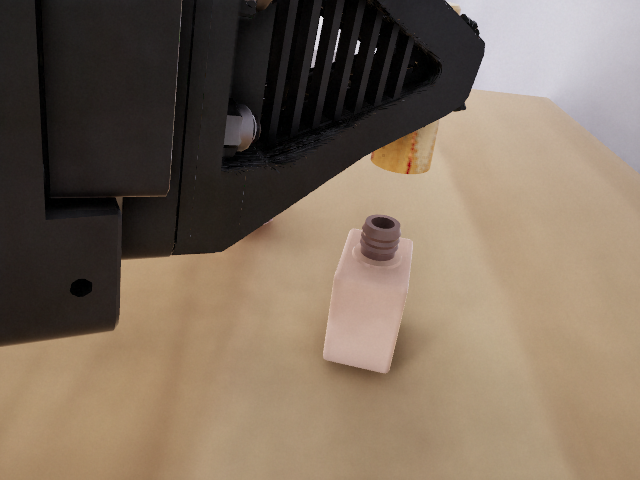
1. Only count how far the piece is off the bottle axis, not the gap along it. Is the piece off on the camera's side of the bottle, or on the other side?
the other side
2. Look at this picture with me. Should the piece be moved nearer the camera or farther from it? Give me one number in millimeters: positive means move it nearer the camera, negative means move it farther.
+1.4 mm
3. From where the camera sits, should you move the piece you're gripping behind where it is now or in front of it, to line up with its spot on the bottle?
In front
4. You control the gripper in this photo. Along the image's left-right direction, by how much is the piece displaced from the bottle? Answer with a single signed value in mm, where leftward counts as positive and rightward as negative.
-1.5 mm
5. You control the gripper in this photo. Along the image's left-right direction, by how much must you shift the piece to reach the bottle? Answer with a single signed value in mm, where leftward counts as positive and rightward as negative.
+1.5 mm
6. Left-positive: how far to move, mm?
1.5 mm
